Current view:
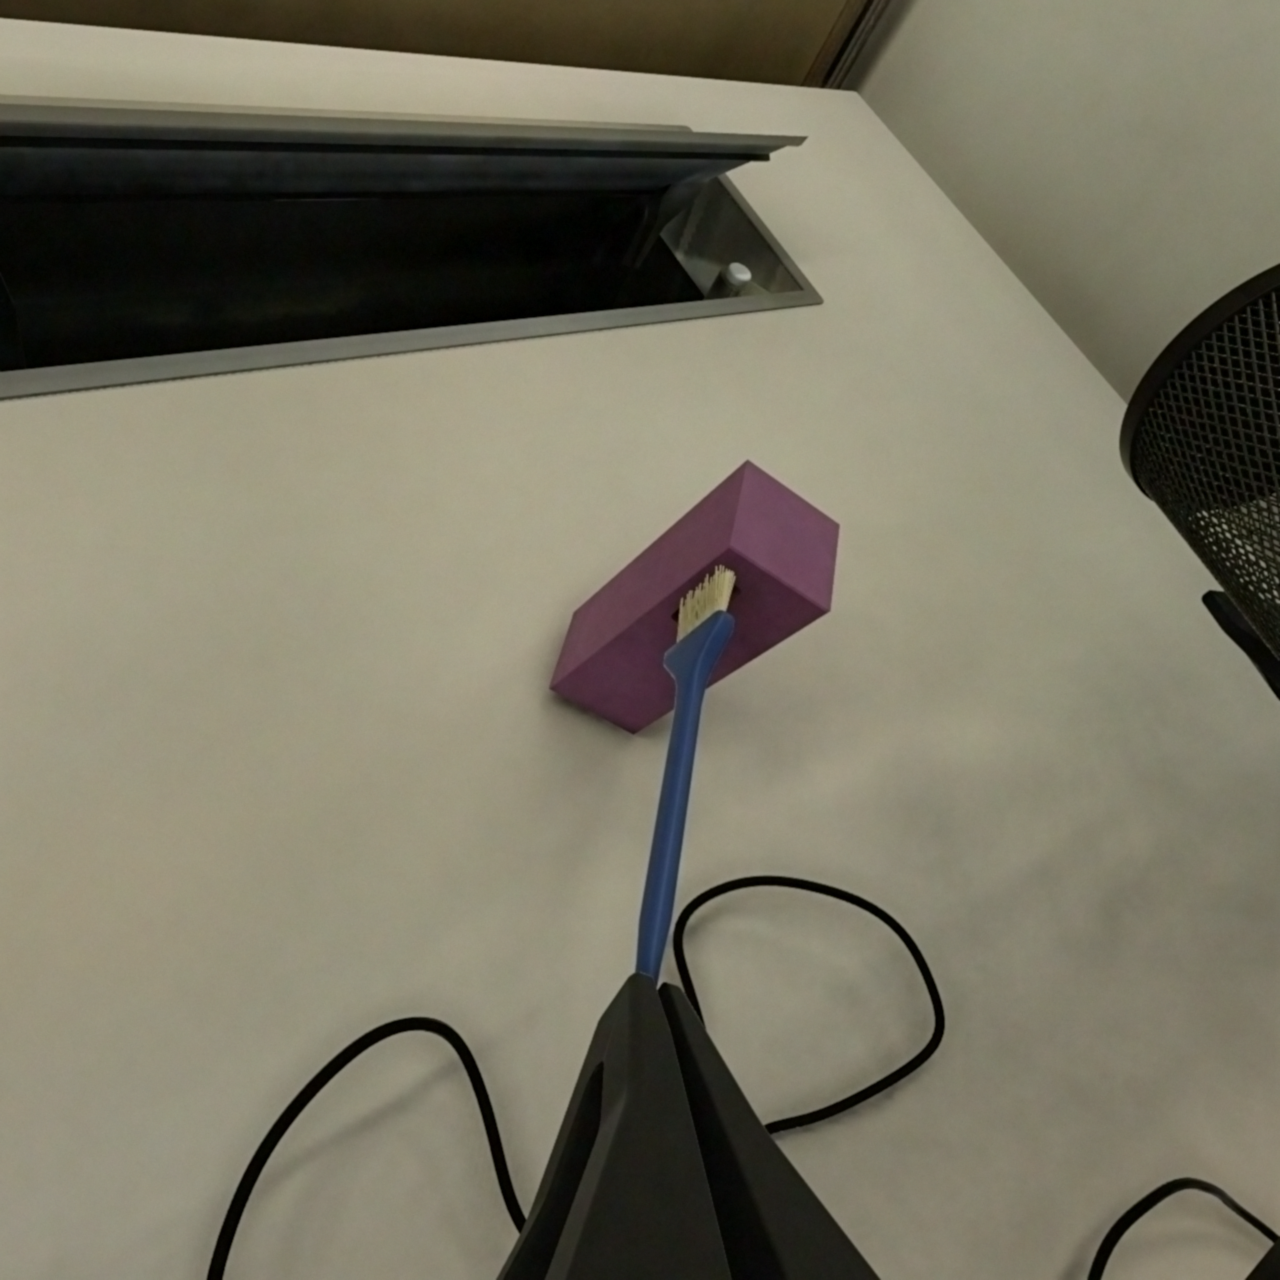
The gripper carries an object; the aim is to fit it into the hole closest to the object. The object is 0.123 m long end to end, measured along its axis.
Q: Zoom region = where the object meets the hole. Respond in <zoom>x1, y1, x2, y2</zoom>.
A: <zoom>410, 380, 980, 950</zoom>
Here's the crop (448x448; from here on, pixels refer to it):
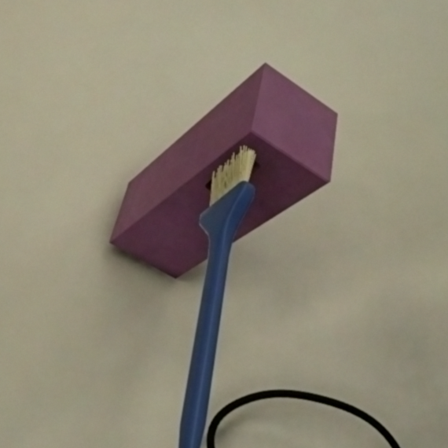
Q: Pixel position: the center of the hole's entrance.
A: (232, 176)
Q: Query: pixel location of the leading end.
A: (232, 163)
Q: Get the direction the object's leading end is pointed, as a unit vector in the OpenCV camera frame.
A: [0.16, -0.71, 0.69]
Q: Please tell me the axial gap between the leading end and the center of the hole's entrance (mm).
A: 8 mm
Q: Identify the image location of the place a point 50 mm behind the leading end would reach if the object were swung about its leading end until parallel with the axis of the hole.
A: (202, 300)
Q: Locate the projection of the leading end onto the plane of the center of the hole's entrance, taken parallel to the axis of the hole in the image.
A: (236, 145)
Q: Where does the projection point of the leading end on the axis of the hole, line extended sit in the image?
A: (228, 194)
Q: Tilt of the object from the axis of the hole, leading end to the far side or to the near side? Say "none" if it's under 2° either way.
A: far side
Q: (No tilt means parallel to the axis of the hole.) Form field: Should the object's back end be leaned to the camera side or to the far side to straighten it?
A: The back end should be leaned 7° to the far side.
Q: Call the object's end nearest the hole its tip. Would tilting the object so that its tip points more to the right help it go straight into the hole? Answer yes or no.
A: yes
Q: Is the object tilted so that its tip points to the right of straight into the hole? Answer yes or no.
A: no
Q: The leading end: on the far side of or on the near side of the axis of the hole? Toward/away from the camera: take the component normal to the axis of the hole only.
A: near side
